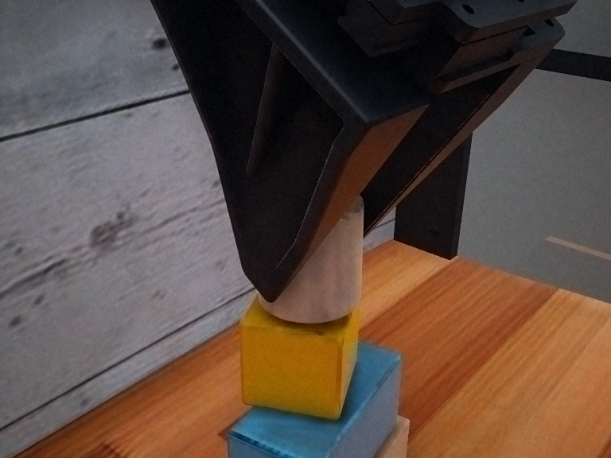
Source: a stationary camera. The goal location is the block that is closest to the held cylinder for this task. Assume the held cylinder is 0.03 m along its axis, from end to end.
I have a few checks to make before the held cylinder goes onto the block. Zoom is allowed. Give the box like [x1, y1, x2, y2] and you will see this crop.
[190, 220, 420, 450]
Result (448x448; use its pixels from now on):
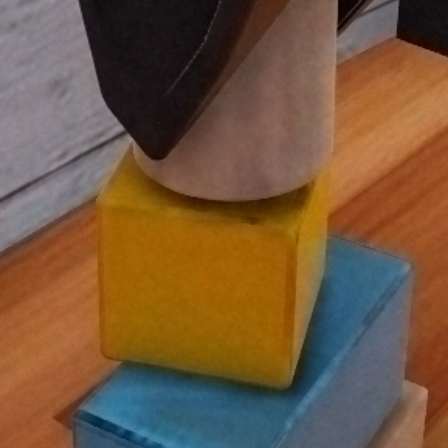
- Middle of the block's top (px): [219, 157]
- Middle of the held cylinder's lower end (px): [233, 150]
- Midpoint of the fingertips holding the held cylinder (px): [197, 89]
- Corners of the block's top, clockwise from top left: [153, 96], [334, 121], [297, 229], [92, 198]
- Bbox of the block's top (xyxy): [92, 96, 334, 229]
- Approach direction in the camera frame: [-0.02, 0.90, 0.44]
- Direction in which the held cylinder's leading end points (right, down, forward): [0.01, 0.91, 0.42]
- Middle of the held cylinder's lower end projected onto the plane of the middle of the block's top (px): [232, 162]
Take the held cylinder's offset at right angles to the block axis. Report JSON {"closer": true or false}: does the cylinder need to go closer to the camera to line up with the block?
{"closer": false}
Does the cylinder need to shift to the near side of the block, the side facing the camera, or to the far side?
far
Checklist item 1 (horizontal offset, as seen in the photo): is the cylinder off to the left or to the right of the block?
Right
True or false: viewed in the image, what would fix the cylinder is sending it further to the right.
False
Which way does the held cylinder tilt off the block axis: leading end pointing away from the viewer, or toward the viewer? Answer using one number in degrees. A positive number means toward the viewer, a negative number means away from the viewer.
2
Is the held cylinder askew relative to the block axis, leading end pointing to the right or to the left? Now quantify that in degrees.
2° right
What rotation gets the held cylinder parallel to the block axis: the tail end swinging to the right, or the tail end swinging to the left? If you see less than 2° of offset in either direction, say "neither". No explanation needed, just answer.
neither
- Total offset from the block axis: 2.3 mm
